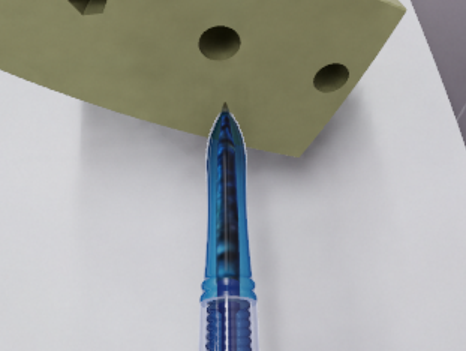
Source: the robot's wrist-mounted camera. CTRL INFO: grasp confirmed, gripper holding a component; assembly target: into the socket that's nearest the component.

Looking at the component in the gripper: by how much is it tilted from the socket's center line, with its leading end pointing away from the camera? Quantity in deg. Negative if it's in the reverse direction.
-0.4

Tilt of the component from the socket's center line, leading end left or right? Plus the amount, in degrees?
Right, 3.2°

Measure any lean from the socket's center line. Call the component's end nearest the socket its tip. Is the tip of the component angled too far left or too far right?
Too far right

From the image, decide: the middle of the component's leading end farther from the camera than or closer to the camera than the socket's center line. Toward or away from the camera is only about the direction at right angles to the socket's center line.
Farther
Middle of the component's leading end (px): (225, 102)
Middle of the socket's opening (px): (219, 43)
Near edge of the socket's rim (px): (217, 25)
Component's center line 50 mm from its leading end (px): (228, 275)
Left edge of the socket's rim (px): (198, 45)
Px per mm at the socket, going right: 3.3
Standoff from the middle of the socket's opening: 18.8 mm
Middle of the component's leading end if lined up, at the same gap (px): (223, 83)
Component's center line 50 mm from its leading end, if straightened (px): (243, 274)
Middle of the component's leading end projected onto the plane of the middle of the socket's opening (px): (220, 61)
